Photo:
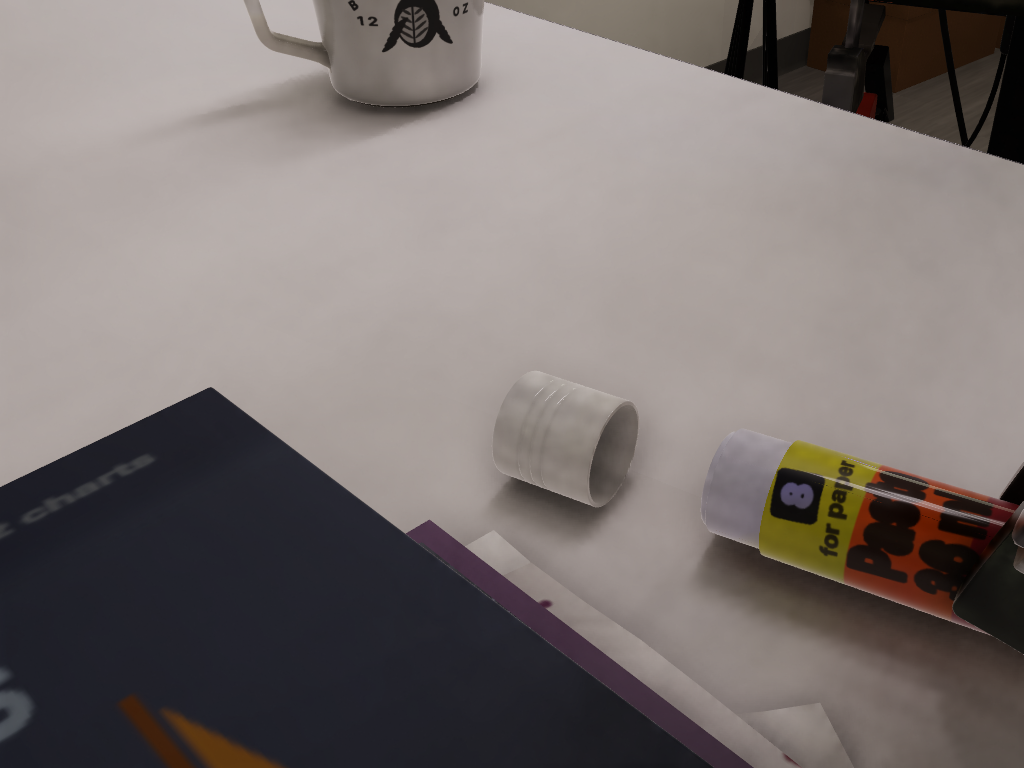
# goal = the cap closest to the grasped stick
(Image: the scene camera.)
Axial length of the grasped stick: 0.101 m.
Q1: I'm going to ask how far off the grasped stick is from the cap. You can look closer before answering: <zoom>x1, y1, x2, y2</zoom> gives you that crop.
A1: <zoom>470, 140, 1000, 670</zoom>
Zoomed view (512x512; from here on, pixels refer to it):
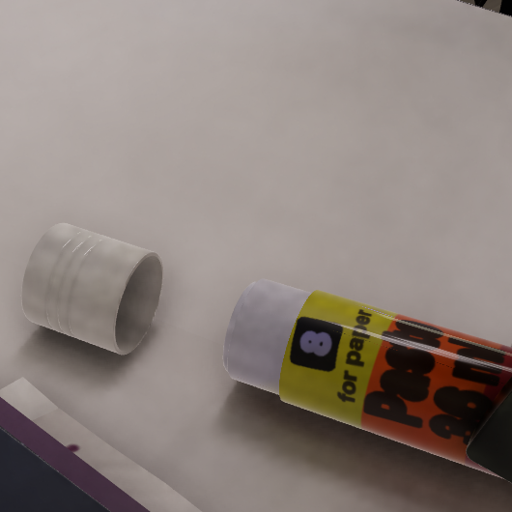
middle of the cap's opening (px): (139, 303)
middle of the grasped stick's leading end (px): (241, 326)
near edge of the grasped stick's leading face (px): (228, 321)
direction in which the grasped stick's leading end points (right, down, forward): [-0.85, -0.26, 0.45]
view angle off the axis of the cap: 69°
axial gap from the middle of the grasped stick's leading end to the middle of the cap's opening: 28.3 mm
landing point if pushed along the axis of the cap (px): (142, 292)
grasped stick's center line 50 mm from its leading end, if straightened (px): (438, 393)
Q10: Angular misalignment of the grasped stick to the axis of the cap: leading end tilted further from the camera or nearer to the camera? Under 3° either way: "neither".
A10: neither
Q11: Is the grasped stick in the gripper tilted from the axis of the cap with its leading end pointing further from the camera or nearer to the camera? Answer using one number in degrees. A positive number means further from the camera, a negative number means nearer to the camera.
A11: 0
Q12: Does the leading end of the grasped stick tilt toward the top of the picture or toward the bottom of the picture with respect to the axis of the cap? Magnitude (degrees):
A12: down, 1°
